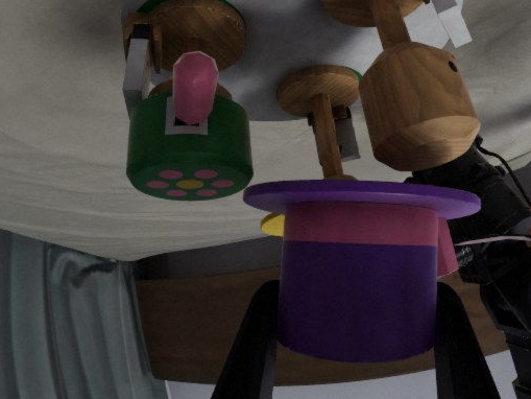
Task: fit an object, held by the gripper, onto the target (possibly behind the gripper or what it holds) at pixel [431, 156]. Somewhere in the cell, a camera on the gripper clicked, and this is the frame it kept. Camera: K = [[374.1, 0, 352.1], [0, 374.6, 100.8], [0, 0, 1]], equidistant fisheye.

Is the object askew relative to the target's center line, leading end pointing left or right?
Right
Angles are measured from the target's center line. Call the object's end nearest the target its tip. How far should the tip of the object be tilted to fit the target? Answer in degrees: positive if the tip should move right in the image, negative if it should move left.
-14°
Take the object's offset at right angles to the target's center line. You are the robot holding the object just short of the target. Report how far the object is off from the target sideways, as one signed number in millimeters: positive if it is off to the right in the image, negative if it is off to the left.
-26.3 mm
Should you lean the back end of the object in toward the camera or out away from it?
toward
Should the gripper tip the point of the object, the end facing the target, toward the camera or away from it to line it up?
Away from it
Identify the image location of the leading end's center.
(361, 203)
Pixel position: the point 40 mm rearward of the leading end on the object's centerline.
(356, 325)
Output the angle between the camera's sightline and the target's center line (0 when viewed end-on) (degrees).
73°
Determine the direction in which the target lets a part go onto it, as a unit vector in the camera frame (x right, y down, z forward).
[-0.19, -0.86, 0.48]
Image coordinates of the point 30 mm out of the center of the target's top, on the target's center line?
(455, 242)
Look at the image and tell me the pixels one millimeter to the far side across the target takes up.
0.9
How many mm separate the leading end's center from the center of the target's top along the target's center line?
10.3 mm
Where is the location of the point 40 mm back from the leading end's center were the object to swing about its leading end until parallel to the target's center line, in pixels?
(387, 324)
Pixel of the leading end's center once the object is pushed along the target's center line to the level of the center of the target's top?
(355, 174)
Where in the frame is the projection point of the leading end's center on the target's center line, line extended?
(440, 184)
